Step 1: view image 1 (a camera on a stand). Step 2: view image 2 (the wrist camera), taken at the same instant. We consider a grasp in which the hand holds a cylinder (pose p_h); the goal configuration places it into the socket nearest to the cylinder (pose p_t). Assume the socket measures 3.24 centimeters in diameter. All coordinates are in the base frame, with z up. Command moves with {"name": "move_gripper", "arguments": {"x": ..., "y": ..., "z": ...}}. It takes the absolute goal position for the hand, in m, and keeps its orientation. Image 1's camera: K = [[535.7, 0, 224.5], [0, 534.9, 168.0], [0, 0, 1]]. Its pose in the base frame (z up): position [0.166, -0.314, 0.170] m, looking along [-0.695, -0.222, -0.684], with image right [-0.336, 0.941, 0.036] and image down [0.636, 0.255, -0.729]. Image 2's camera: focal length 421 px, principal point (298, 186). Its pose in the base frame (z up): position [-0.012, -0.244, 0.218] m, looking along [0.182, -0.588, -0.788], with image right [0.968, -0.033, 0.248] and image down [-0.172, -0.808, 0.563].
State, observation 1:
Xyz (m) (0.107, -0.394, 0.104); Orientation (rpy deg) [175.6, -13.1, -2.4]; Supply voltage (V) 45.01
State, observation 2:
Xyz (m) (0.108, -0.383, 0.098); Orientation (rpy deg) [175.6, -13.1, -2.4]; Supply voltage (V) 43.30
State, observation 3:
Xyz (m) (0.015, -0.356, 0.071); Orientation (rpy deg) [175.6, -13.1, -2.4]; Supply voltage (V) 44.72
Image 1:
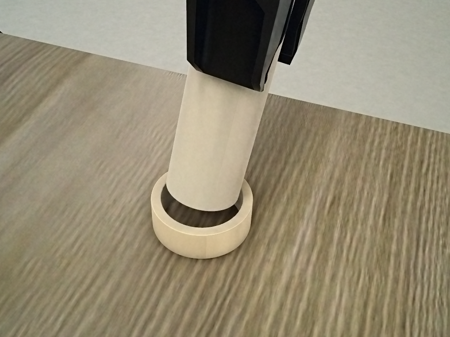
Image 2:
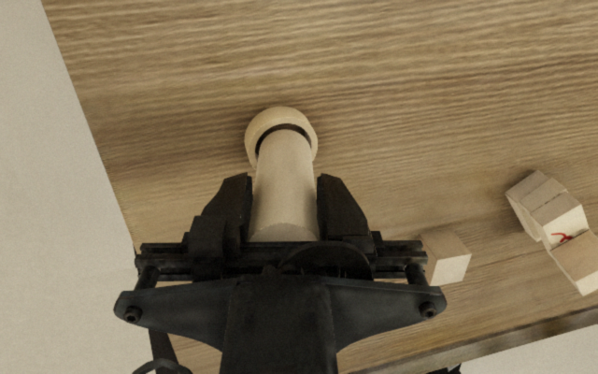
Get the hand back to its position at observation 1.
{"name": "move_gripper", "arguments": {"x": 0.107, "y": -0.394, "z": 0.104}}
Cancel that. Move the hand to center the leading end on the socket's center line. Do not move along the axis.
{"name": "move_gripper", "arguments": {"x": 0.015, "y": -0.356, "z": 0.071}}
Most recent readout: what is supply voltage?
44.72 V
